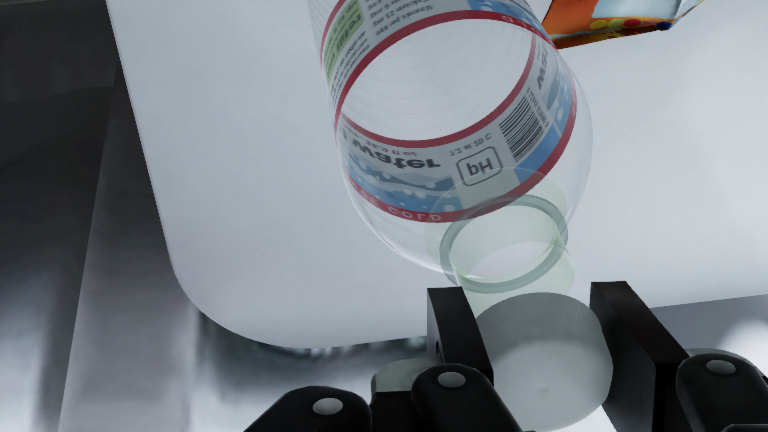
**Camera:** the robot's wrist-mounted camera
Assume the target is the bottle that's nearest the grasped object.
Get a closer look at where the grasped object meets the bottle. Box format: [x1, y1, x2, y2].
[280, 72, 640, 432]
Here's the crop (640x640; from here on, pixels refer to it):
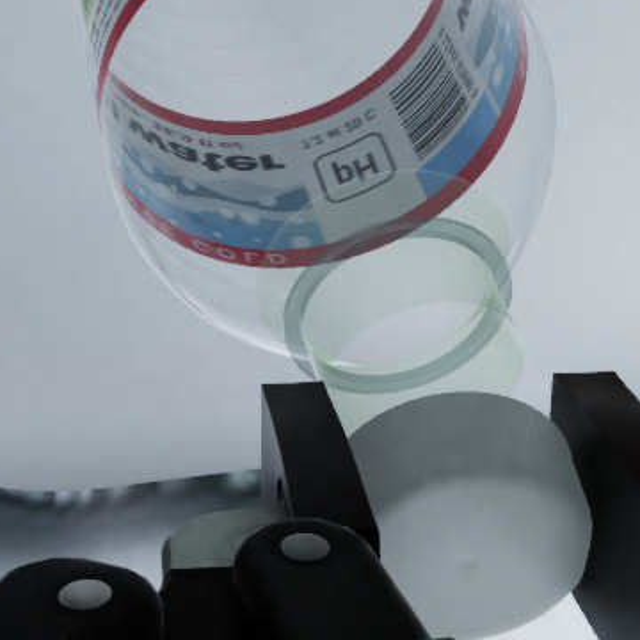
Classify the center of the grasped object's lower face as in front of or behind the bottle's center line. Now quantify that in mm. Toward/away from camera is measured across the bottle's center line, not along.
2 mm behind
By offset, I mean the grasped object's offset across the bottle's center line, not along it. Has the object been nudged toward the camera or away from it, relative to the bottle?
Away from it
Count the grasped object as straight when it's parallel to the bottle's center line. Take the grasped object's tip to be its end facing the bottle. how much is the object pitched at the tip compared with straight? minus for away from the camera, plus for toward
-7°
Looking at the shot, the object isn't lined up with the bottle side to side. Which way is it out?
Left
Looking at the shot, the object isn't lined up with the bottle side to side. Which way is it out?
Left
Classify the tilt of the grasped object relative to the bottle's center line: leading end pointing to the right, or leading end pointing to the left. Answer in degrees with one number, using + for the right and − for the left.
4
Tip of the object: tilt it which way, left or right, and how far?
4° to the left
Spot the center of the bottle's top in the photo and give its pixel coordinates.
[399, 314]
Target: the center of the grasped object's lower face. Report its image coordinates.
[446, 486]
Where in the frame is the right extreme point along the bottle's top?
[511, 273]
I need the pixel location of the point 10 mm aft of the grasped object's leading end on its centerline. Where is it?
[465, 554]
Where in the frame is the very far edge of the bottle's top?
[426, 386]
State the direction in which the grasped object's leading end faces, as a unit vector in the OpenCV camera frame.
[-0.05, -0.59, 0.81]
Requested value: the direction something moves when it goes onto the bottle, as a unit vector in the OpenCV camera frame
[-0.15, -0.65, 0.74]
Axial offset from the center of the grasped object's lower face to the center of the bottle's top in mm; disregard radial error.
25 mm
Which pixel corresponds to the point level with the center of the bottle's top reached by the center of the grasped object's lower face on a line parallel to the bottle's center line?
[388, 329]
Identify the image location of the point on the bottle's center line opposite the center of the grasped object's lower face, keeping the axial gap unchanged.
[459, 470]
